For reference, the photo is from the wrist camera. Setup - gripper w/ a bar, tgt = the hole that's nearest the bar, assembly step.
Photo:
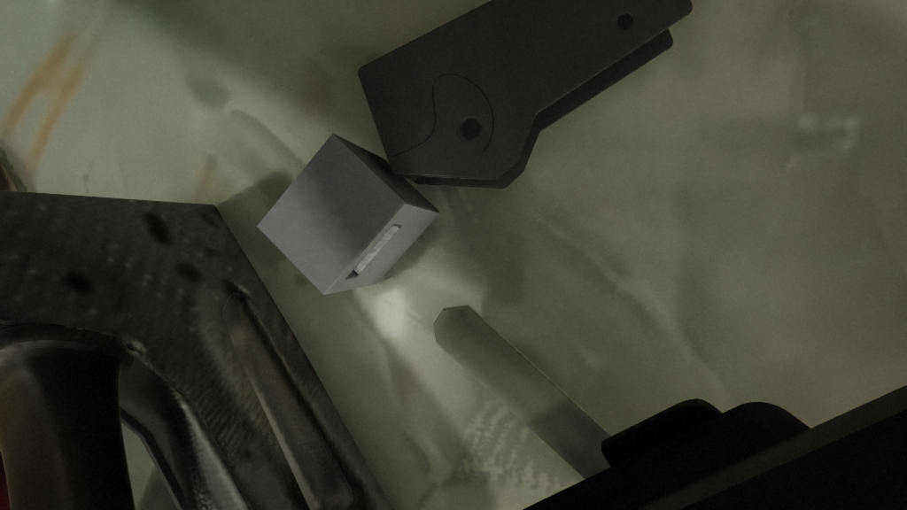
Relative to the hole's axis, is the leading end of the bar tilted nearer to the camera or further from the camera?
Nearer
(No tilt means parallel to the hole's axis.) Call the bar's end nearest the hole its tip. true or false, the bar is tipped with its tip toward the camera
true
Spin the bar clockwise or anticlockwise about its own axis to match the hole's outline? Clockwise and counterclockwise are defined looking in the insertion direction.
Clockwise
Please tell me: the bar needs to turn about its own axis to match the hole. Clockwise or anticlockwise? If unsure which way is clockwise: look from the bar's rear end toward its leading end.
Clockwise
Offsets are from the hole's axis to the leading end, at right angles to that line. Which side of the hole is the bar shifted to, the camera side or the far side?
The far side, 3.0 mm.
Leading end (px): (439, 313)
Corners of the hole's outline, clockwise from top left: (392, 225), (400, 226), (357, 276), (346, 277)
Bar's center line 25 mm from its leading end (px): (501, 370)
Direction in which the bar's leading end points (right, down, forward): [-0.73, -0.68, 0.00]
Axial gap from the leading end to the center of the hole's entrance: 26.4 mm
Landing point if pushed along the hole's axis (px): (377, 252)
